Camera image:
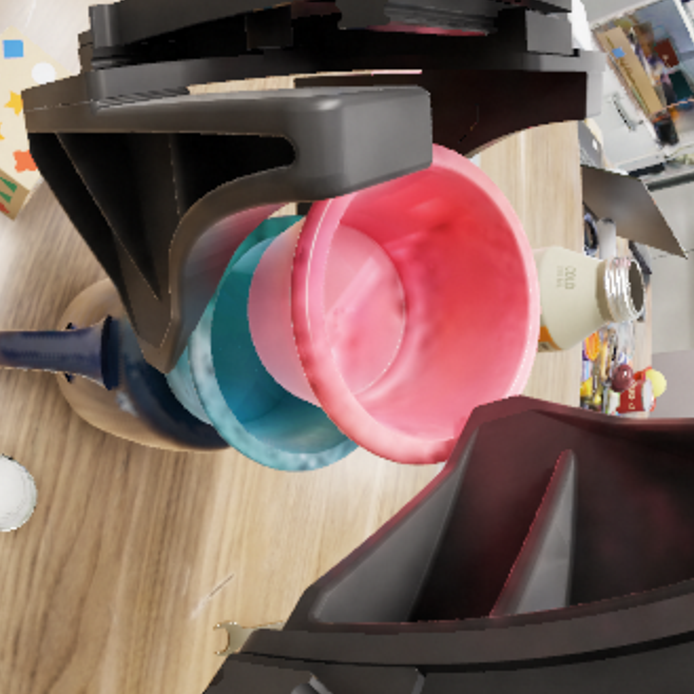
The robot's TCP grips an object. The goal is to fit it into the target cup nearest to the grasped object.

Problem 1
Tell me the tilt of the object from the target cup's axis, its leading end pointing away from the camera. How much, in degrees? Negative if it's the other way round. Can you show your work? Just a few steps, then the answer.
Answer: If it were straight, the object would be seen about 41° from end-on
It's seen about 31° from end-on
Its rear end leans 41 - 31 = 10° toward the camera, so its leading end points away from the camera
Answer: 10
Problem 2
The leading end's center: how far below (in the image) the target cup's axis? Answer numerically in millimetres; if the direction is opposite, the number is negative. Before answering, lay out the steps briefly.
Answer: Leading end at (332, 310), target cup at (311, 342)
Gap along the axis ≈ 7.2 mm
Pushed straight in, it lands at (316, 312)
Its miss has a component of 28.8 px up in the image
Scale that way ≈ 3.42 px/mm
Offset = 28.8 / 3.42 = 8.4 mm
Answer: -8.4
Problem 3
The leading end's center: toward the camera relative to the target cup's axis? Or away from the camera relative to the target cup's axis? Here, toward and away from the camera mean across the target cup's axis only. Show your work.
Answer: Leading end at (332, 310), target cup at (311, 342)
Gap along the axis ≈ 7.2 mm
Pushed straight in, it lands at (316, 312)
Its miss has a component of 8.7 px away from the camera
Scale that way ≈ 2.68 px/mm
Offset = 8.7 / 2.68 = 3.2 mm
Answer: Away
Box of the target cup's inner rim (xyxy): [211, 232, 387, 453]
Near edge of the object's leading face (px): (246, 316)
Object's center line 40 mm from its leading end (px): (426, 301)
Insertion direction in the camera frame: [-0.61, 0.18, 0.77]
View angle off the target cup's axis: 38°
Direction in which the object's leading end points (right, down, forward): [-0.48, 0.14, 0.87]
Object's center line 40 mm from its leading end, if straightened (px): (445, 294)
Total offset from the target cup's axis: 9.0 mm
